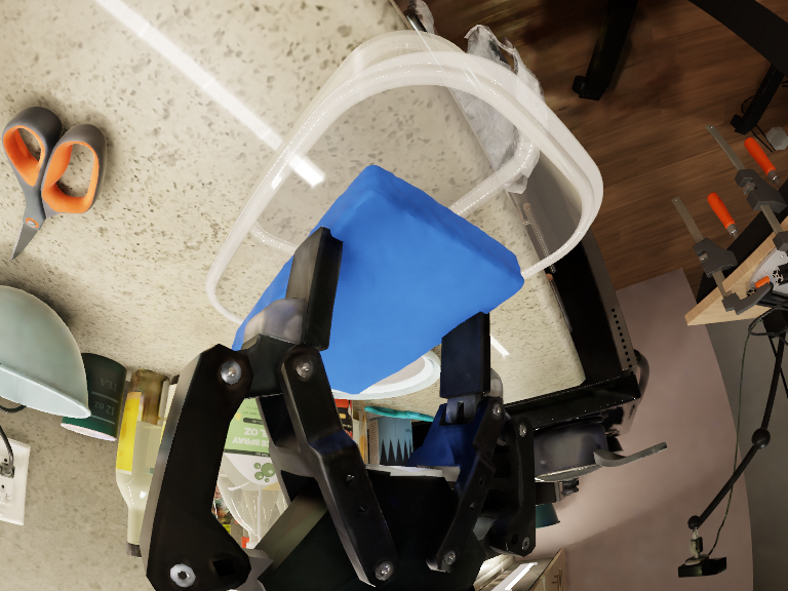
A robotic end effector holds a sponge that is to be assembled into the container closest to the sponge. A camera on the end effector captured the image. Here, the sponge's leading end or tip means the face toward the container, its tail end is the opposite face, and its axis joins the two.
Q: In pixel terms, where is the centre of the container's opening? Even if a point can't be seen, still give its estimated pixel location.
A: (379, 271)
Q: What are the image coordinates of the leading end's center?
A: (360, 296)
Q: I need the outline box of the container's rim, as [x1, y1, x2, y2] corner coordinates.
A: [214, 89, 583, 349]
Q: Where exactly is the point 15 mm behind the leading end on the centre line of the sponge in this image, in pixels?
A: (361, 325)
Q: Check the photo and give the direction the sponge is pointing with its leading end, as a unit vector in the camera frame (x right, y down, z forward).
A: [-0.08, -0.77, 0.63]
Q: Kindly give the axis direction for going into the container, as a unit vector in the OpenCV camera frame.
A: [-0.05, -0.86, 0.50]
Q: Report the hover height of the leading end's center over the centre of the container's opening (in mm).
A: 12.8 mm
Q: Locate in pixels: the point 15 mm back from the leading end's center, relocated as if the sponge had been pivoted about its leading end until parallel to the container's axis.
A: (361, 328)
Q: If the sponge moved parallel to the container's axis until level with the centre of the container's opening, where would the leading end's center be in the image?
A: (360, 271)
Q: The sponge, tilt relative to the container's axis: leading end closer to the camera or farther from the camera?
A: farther
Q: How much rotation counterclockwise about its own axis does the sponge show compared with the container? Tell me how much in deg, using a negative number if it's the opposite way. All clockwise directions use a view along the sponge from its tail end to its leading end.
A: 0
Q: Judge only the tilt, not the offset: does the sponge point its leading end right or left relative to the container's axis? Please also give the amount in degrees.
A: left, 1 degree
